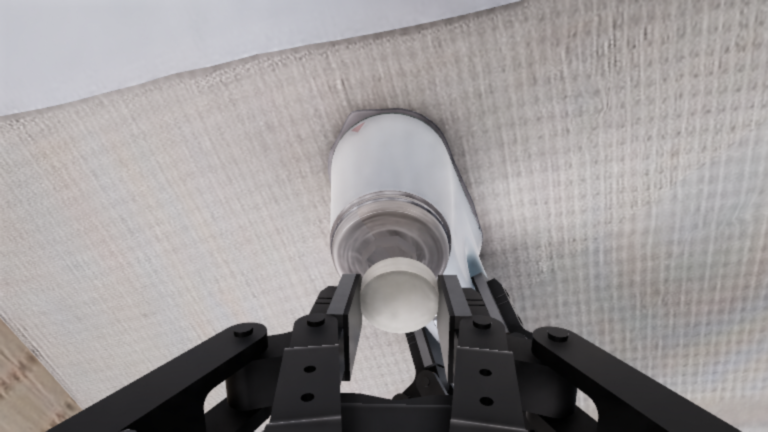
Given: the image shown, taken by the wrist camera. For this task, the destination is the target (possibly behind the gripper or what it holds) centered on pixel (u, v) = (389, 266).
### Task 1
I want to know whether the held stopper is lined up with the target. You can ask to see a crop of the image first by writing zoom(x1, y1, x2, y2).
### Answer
zoom(320, 190, 470, 340)
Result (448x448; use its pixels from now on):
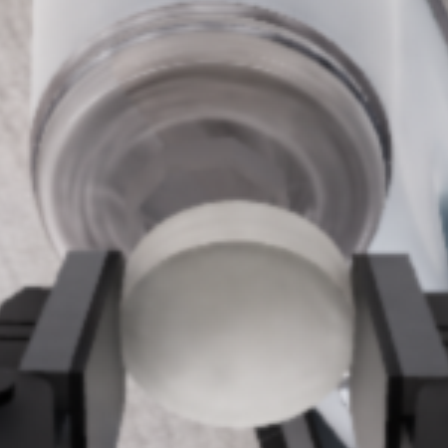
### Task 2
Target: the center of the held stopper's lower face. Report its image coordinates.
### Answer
(236, 297)
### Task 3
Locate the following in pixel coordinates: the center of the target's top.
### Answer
(208, 228)
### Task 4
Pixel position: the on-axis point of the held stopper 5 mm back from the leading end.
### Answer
(236, 322)
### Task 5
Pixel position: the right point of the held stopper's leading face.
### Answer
(353, 299)
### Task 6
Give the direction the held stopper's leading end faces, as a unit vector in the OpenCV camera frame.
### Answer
[0.03, -0.48, 0.88]
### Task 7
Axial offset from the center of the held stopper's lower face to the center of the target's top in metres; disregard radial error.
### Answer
0.0184 m
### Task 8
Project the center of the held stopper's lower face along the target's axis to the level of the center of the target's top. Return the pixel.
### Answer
(236, 215)
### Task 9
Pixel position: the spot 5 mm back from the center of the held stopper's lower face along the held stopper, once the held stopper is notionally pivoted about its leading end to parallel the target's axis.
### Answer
(236, 323)
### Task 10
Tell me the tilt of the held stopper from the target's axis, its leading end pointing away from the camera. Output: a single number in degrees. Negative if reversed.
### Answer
1
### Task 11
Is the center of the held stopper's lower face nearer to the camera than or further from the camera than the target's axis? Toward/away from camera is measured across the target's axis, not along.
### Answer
nearer
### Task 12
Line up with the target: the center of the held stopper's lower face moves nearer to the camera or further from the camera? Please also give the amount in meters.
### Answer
further, 0.0024 m
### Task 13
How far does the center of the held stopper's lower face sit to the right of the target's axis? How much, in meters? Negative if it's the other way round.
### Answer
0.0040
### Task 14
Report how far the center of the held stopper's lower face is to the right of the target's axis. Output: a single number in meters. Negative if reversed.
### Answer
0.0040
